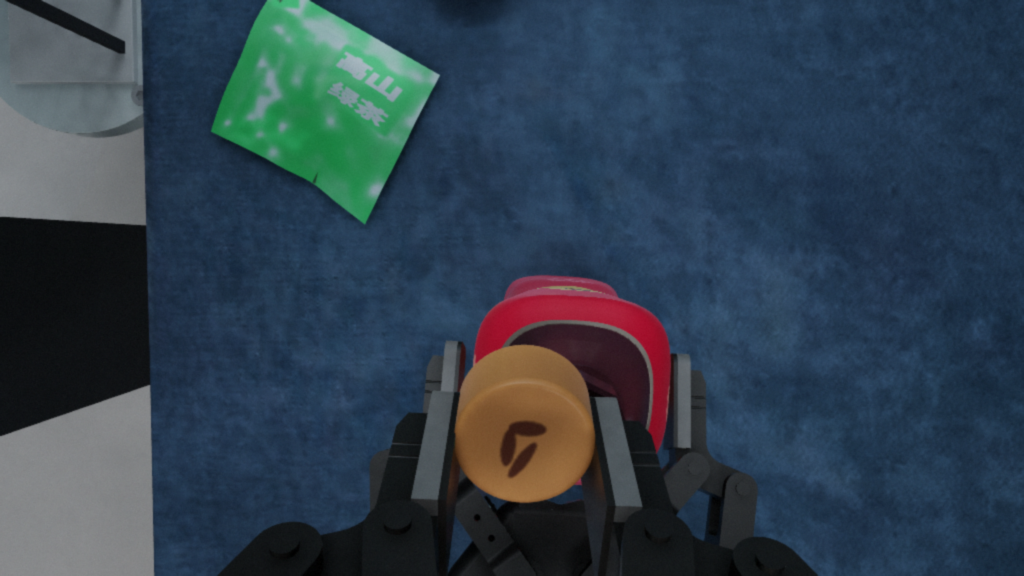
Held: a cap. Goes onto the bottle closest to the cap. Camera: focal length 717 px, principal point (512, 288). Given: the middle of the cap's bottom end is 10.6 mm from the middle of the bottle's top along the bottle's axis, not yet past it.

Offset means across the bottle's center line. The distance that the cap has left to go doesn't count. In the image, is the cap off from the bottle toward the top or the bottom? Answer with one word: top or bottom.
top
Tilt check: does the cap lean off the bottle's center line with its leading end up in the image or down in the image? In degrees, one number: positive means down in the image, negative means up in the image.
-16
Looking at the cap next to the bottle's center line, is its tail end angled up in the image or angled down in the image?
down
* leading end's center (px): (523, 404)
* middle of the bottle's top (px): (578, 429)
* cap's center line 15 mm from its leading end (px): (524, 437)
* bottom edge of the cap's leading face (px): (523, 460)
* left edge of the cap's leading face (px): (458, 404)
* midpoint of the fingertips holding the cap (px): (522, 443)
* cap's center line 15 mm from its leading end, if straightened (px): (522, 419)
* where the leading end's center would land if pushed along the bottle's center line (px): (525, 394)
